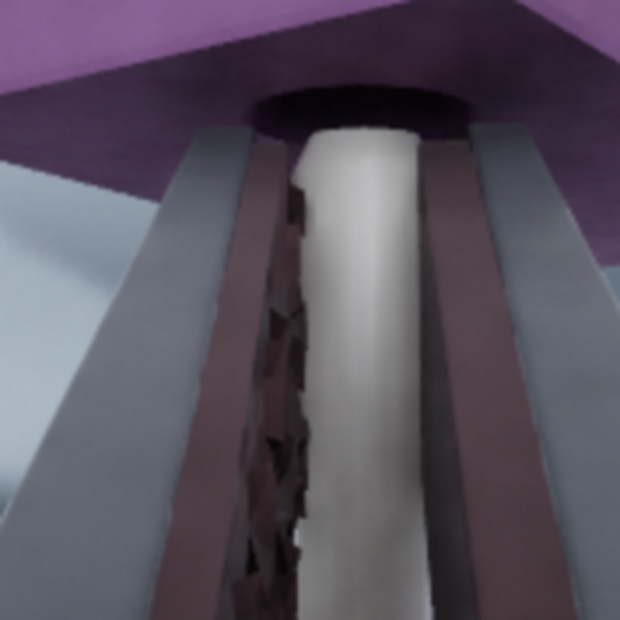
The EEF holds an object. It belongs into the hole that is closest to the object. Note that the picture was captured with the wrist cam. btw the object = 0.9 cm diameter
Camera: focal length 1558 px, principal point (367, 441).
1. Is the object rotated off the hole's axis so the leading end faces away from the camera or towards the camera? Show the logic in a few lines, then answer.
If it were straight, the object would be seen about 75° from end-on
It's seen about 82° from end-on
Its back end leans 82 - 75 = 7° away from the camera, so its leading end points towards the camera
Answer: Towards
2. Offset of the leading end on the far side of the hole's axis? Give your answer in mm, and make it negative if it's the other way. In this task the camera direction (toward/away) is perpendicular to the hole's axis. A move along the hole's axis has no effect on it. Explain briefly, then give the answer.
Leading end at (364, 128), hole at (361, 119)
Gap along the axis ≈ 0.6 mm
Pushed straight in, it lands at (364, 119)
Its miss has a component of 0.0 px towards the camera
Scale that way ≈ 4.35 px/mm
Offset = 0.0 / 4.35 = 0.0 mm
Answer: 0.0
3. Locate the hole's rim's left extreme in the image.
(241, 119)
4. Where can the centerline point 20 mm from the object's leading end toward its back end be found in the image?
(364, 450)
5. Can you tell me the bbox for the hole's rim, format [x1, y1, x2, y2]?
[241, 84, 481, 149]
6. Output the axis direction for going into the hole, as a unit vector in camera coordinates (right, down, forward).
[-0.01, -1.00, 0.06]
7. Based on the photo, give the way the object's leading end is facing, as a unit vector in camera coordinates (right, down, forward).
[0.00, -1.00, -0.05]
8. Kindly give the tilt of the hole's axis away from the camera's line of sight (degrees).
75
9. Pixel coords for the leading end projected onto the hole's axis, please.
(361, 128)
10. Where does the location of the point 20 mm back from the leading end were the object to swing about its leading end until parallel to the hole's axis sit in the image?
(366, 450)
